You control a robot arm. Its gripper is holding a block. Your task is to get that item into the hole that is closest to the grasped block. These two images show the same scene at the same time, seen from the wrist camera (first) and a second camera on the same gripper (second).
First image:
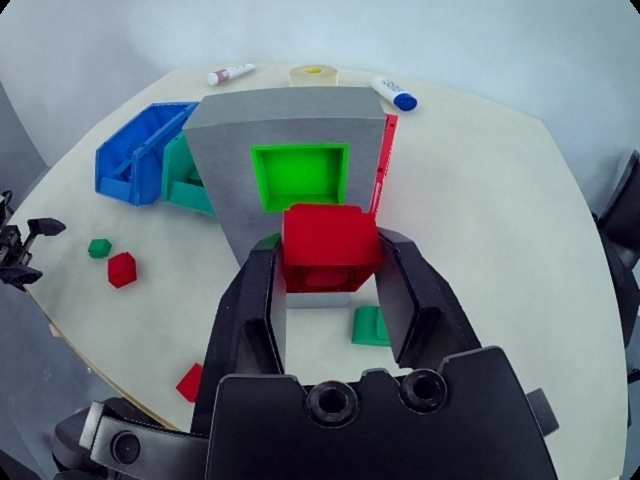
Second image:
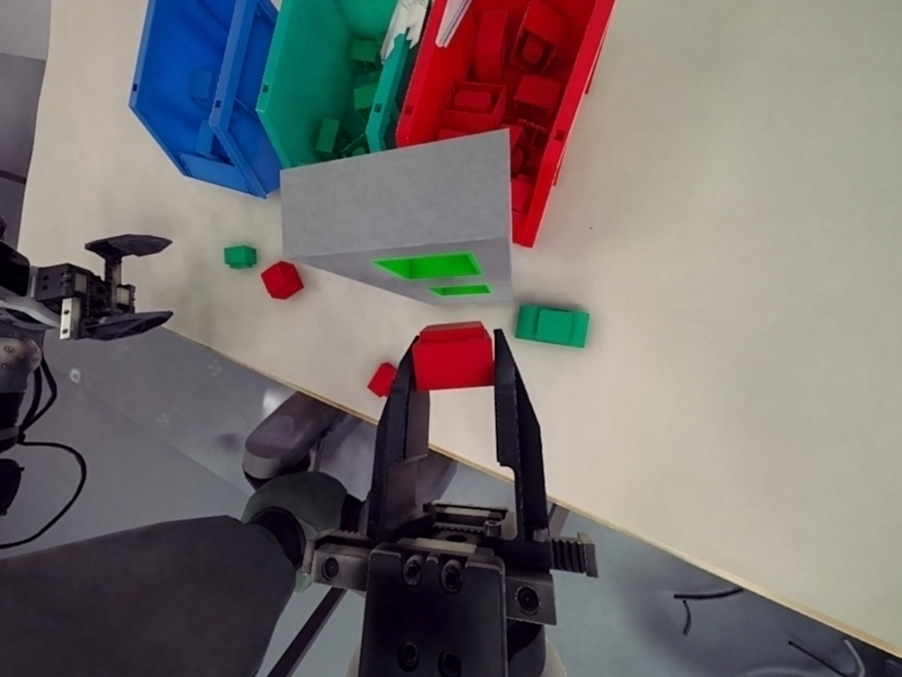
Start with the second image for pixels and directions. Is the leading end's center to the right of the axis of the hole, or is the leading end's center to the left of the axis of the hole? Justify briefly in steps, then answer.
Leading end at (452, 325), hole at (433, 268)
Gap along the axis ≈ 25.3 mm
Pushed straight in, it lands at (451, 267)
Its miss has a component of 18.4 px to the right
Scale that way ≈ 2.28 px/mm
Offset = 18.4 / 2.28 = 8.1 mm
Final answer: right
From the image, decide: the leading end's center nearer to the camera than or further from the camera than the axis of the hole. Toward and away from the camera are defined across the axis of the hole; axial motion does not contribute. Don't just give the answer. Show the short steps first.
The second image: leading end at (452, 325), hole at (433, 268)
The first image: leading end at (321, 223), hole at (301, 181)
Let g be the gap along the axis, d the offset away from the second image's camera, and s the offset to the right in the second image
s ≈ 8.1 mm
In the second image it looks 24.0 mm out along the axis: 0.97 g + 0.23 d - 0.01 s = 24.0
In the first image it looks 15.7 mm out along the axis: 0.66 g + 0.74 d + 0.13 s = 15.7
Solving: g = 25.5 mm, d = -3.0 mm
Final answer: nearer
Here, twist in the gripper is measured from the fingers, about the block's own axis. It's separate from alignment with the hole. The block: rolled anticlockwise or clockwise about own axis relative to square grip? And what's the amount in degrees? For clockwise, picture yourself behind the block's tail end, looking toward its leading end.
clockwise, 10°
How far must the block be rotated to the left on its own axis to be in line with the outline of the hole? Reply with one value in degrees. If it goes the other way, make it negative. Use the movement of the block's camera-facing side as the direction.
9
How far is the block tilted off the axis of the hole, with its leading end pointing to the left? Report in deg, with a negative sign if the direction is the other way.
5
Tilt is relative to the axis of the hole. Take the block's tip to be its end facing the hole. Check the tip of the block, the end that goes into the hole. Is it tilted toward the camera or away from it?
Toward the camera
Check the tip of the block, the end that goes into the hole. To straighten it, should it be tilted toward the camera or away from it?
Away from it
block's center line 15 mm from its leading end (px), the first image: (324, 258)
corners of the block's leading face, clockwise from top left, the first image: (290, 201), (364, 205), (345, 239), (285, 238)
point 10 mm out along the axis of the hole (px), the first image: (300, 196)
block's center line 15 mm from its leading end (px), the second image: (455, 359)
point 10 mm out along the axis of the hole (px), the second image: (433, 291)
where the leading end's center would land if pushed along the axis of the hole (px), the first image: (320, 179)
